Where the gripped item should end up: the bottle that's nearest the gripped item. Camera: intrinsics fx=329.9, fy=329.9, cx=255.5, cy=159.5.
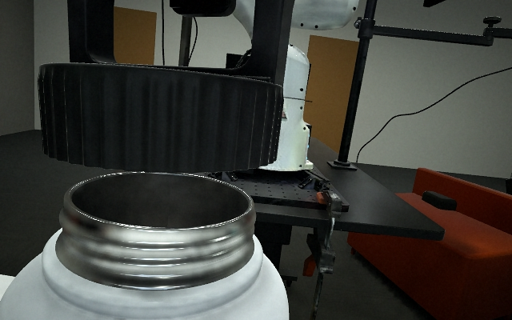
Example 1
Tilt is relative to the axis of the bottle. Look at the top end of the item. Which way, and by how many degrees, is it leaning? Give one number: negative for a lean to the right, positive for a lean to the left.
+3°
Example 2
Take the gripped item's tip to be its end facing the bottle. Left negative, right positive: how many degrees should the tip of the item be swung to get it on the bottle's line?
-3°
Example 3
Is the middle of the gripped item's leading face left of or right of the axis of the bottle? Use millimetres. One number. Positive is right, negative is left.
0.1
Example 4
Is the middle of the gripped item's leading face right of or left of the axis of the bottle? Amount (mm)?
Right, 0.1 mm
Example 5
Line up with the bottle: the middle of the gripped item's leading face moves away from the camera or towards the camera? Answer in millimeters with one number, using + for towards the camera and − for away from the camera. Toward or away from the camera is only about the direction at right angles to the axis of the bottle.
1.0
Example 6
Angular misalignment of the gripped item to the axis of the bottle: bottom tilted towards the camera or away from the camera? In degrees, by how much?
Towards, 2 degrees
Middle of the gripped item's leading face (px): (170, 151)
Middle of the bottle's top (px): (166, 192)
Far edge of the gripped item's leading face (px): (171, 139)
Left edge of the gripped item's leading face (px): (49, 146)
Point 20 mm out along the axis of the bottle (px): (171, 131)
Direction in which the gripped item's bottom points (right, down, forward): [-0.07, 0.98, 0.16]
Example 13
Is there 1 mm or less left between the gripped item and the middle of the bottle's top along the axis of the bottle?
No
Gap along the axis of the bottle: 13.5 mm
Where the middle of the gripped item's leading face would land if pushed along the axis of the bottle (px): (166, 191)
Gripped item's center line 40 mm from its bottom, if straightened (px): (180, 18)
